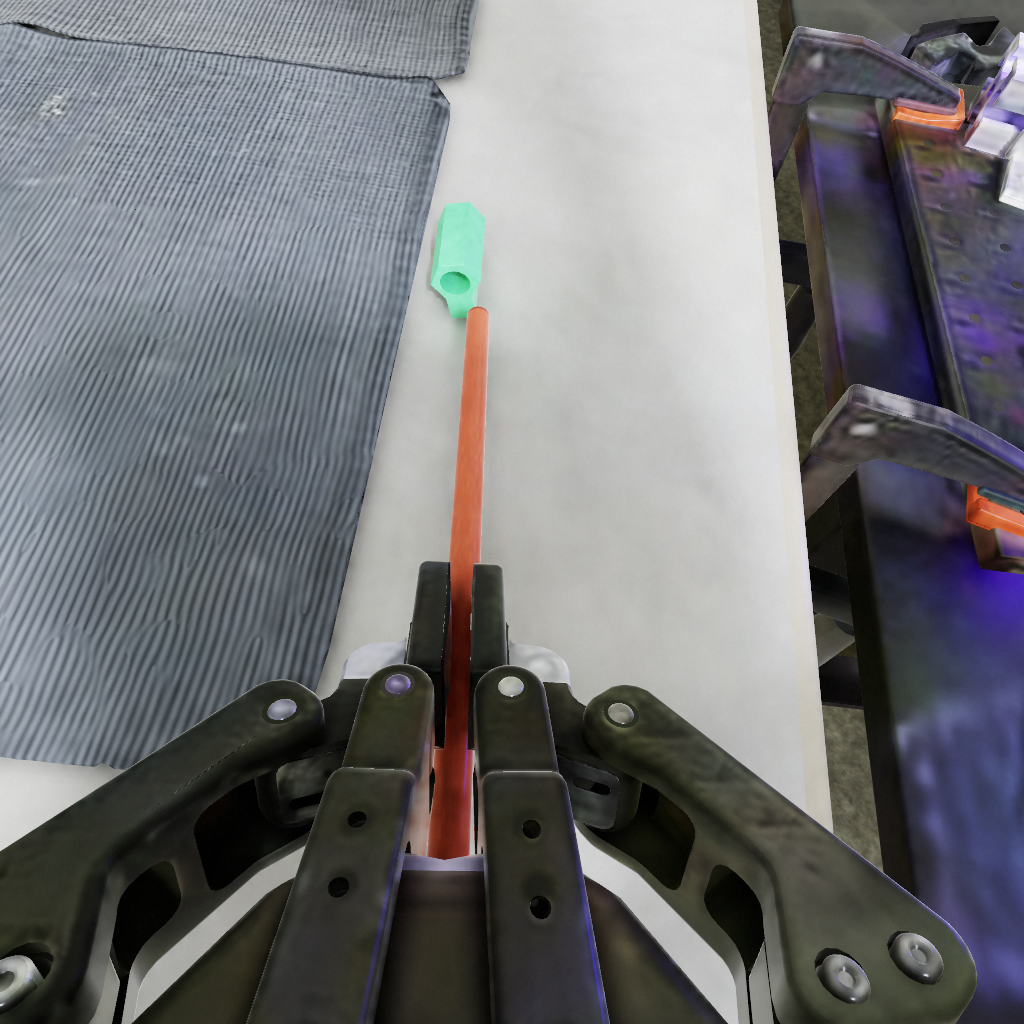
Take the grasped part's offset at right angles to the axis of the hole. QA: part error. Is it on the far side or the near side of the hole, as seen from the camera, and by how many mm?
Near side, 9 mm
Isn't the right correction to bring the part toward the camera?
No
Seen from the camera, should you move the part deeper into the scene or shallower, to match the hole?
Deeper
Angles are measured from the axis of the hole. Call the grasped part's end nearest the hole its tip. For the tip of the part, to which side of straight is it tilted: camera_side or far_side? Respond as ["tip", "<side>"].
["tip", "far_side"]
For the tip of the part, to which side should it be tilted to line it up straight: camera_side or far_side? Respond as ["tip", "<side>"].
["tip", "camera_side"]
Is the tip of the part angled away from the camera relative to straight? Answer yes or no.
yes
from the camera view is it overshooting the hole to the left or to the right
to the right
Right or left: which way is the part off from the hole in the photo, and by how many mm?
Right, 10 mm
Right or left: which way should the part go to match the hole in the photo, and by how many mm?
Left, 10 mm
